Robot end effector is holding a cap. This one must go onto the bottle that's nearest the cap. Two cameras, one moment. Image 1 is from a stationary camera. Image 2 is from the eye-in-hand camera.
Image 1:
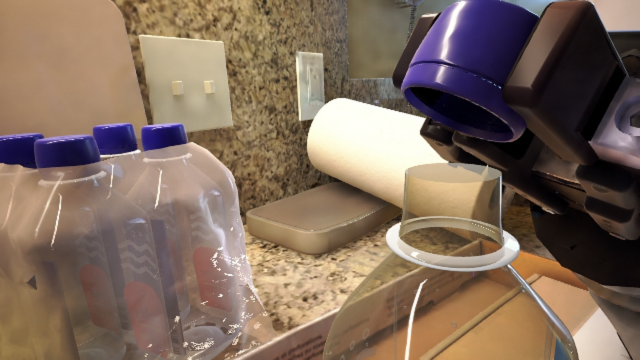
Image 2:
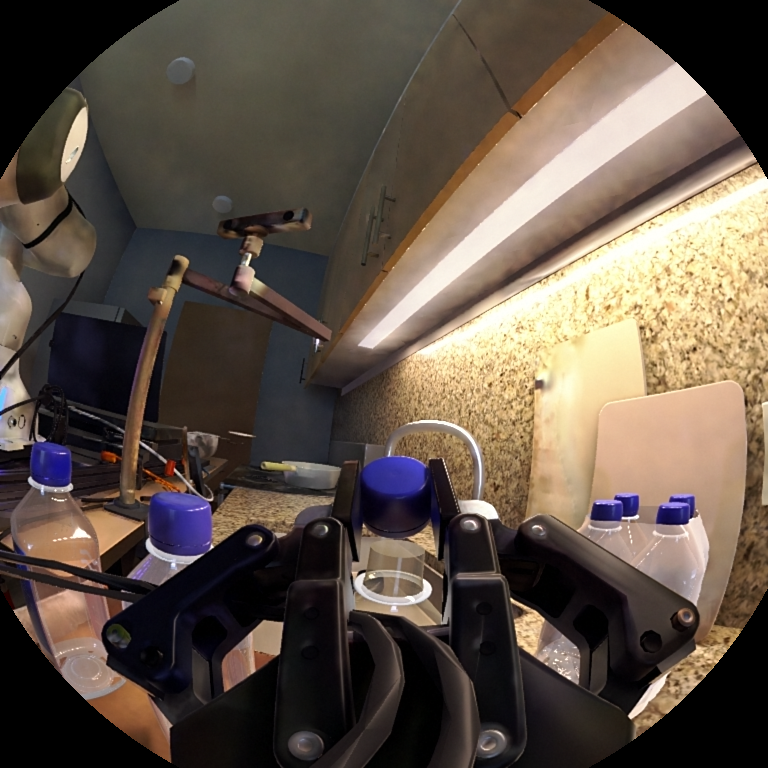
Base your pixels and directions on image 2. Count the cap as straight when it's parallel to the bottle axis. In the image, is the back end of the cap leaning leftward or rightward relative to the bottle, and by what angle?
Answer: Leftward, 5°
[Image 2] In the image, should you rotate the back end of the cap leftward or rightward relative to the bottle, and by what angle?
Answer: Rightward, 5°
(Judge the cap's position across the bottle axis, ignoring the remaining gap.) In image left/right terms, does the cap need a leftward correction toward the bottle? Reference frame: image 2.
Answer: No
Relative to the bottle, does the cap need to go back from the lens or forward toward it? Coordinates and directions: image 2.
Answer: Forward toward the lens, 1.7 mm.
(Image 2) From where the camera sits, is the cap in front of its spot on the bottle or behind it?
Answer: behind
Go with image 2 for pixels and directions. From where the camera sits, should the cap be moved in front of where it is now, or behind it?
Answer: in front
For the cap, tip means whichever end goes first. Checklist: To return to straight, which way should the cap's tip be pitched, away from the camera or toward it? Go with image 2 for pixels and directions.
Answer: The tip should be pitched 32° toward the camera.
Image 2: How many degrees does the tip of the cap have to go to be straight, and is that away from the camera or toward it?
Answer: 32°, toward the camera
